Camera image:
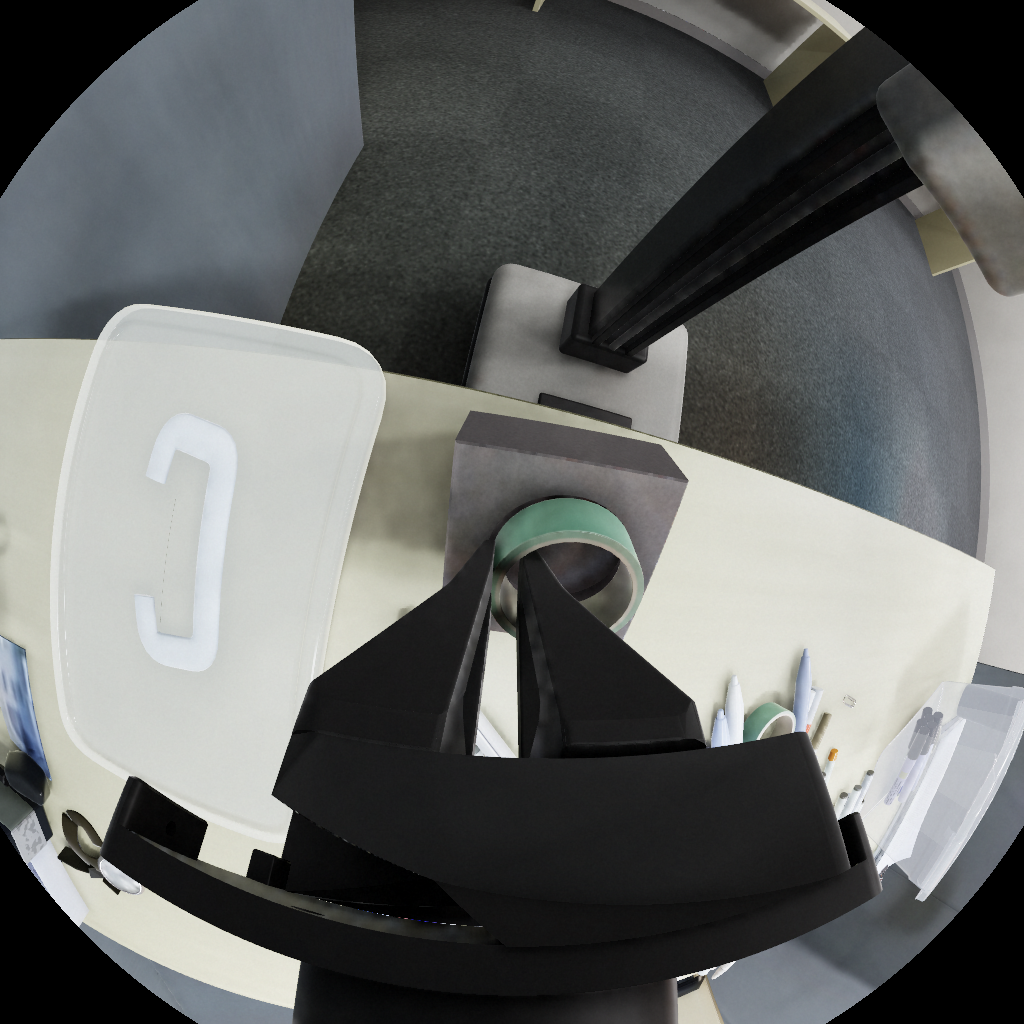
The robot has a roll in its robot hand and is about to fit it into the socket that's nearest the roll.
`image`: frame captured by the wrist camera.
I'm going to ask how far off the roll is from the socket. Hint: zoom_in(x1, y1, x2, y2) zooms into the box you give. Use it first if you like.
zoom_in(420, 400, 720, 700)
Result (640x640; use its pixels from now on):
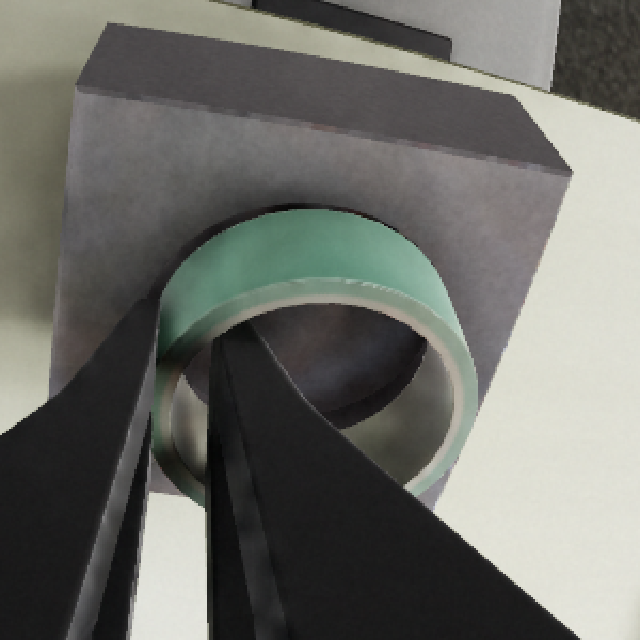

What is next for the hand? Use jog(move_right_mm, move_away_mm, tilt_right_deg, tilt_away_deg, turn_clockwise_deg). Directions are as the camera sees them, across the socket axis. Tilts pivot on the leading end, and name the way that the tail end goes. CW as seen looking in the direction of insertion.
jog(-0.9, 2.4, -1, -1, 0)
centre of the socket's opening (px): [297, 343]
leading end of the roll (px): [303, 342]
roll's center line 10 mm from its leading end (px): [308, 387]
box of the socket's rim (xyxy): [139, 203, 451, 456]
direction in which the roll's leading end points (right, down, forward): [0.02, -0.50, 0.87]
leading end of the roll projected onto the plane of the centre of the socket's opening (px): [301, 329]
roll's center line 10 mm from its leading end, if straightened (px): [307, 386]
